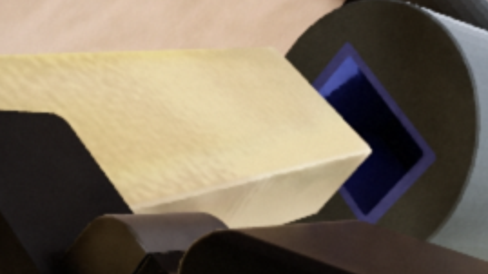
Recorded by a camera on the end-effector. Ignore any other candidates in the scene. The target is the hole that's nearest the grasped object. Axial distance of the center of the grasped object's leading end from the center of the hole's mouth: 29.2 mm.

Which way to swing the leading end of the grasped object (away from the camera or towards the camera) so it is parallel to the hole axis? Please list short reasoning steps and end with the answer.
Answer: Leading end at (294, 130)
50 mm back along its center line: (169, 152)
If it were straight, that would be at (128, 100)
The difference has a component of 41.1 px towards the camera
At about 3.44 px/mm, that's 41.1 / 3.44 = 11.9 mm
Its back end leans asin(11.9 / 50) = 14° that way, so its leading end points away from the camera
So: towards

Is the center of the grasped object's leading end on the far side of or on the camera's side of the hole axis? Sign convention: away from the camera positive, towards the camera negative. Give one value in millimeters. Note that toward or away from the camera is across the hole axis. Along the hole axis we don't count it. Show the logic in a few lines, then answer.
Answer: Leading end at (294, 130), hole at (357, 135)
Gap along the axis ≈ 29.2 mm
Pushed straight in, it lands at (370, 143)
Its miss has a component of 14.5 px towards the camera
Scale that way ≈ 3.18 px/mm
Offset = 14.5 / 3.18 = 4.6 mm
So: -4.6

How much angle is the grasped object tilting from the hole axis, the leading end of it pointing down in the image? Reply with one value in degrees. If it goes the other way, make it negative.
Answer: -9
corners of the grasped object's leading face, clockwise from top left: (273, 44), (373, 150), (315, 214), (222, 111)
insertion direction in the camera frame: [0.69, 0.03, 0.72]
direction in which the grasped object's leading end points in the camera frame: [0.53, -0.18, 0.83]
